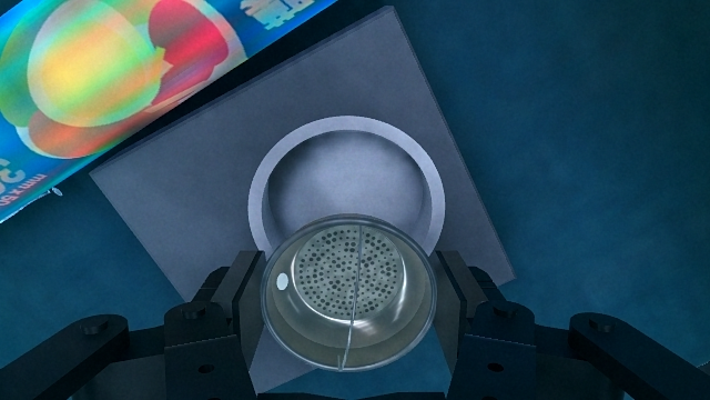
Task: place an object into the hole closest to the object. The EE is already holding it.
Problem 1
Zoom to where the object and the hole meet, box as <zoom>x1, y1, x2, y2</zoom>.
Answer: <zoom>150, 0, 550, 400</zoom>
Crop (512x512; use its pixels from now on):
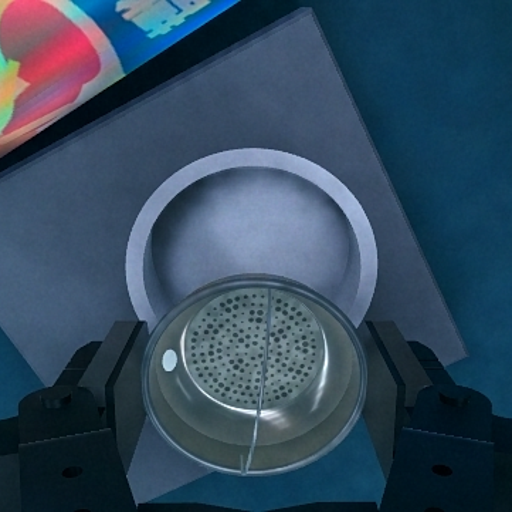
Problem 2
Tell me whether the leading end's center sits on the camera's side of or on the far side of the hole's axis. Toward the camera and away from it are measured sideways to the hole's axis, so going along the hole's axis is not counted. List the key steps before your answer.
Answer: Leading end at [254, 350], hole at [252, 273]
Gap along the axis ≈ 18.4 mm
Pushed straight in, it lands at [252, 316]
Its miss has a component of 43.1 px away from the camera
Scale that way ≈ 3.42 px/mm
Offset = 43.1 / 3.42 = 12.6 mm
Final answer: Far side
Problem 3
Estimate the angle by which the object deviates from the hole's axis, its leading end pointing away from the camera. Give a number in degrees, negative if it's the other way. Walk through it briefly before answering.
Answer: Leading end at [254, 350]
30 mm back along its center line: [255, 426]
If it were straight, that would be at [258, 424]
The difference has a component of 1.3 px away from the camera
At about 4.18 px/mm, that's 1.3 / 4.18 = 0.3 mm
Its back end leans asin(0.3 / 30) = 1° that way, so its leading end points towards the camera
Final answer: -1
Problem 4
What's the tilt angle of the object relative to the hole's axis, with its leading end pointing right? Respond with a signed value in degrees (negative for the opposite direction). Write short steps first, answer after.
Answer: Leading end at [254, 350]
30 mm back along its center line: [255, 426]
If it were straight, that would be at [258, 424]
The difference has a component of 2.5 px left
At about 4.97 px/mm, that's 2.5 / 4.97 = 0.5 mm
Its back end leans asin(0.5 / 30) = 1° that way, so its leading end points right
Final answer: 1
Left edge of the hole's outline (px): [143, 280]
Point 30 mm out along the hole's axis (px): [256, 326]
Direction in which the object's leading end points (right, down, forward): [-0.02, -0.37, 0.93]
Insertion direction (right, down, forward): [-0.04, -0.36, 0.93]
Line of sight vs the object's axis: 30°
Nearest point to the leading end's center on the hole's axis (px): [254, 303]
